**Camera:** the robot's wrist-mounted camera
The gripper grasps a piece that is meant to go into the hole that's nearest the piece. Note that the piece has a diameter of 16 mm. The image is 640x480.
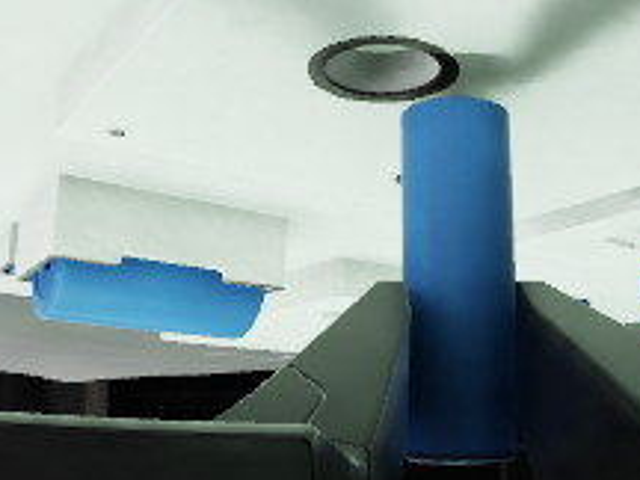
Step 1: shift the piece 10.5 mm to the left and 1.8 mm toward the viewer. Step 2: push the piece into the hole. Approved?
Not yet. Tilt the piece's tail end 5° toward the viewer, pivoting on its leading end. Then make that move, and push it straight in.
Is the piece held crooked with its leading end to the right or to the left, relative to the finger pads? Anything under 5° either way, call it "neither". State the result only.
neither
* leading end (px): (454,113)
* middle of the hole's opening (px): (381,72)
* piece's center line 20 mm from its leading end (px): (458,248)
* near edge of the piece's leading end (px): (456,94)
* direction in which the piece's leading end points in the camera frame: [0.00, -0.99, 0.15]
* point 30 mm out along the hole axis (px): (383,271)
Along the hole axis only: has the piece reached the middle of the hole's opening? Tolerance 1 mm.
no
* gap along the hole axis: 6.1 mm
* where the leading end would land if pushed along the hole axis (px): (453,76)
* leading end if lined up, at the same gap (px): (382,110)
